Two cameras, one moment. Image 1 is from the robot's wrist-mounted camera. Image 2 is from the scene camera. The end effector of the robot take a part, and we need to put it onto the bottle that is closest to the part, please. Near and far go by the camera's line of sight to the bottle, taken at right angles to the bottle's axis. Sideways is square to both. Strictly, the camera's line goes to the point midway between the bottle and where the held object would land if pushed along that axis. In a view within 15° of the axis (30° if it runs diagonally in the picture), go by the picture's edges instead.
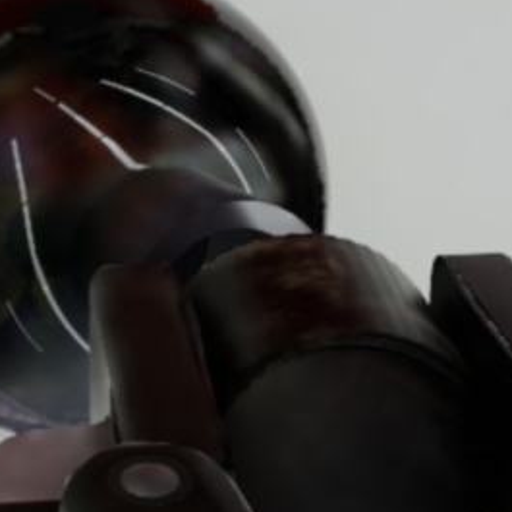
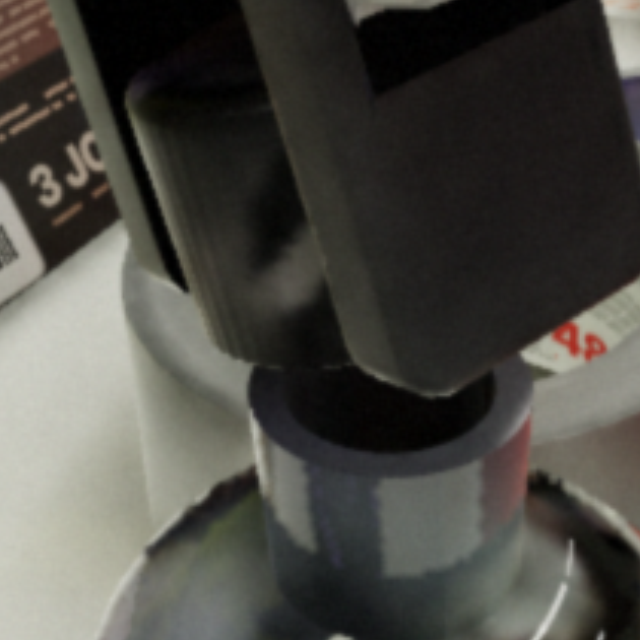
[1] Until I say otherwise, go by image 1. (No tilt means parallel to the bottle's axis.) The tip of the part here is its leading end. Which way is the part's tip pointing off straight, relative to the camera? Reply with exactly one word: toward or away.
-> away
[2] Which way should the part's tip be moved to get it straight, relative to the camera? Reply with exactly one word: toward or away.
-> toward
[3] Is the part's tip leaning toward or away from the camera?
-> It's leaning away from the camera.
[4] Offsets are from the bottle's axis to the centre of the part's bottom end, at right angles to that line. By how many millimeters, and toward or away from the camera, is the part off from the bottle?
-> 1.6 mm away from the camera.
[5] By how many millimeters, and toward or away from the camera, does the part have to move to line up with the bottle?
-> 1.6 mm toward the camera.
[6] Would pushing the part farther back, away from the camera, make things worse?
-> Yes
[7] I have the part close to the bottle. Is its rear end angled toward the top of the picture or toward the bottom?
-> Bottom
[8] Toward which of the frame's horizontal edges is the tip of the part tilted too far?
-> Toward the top edge
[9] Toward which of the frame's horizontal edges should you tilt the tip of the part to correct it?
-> Toward the bottom edge
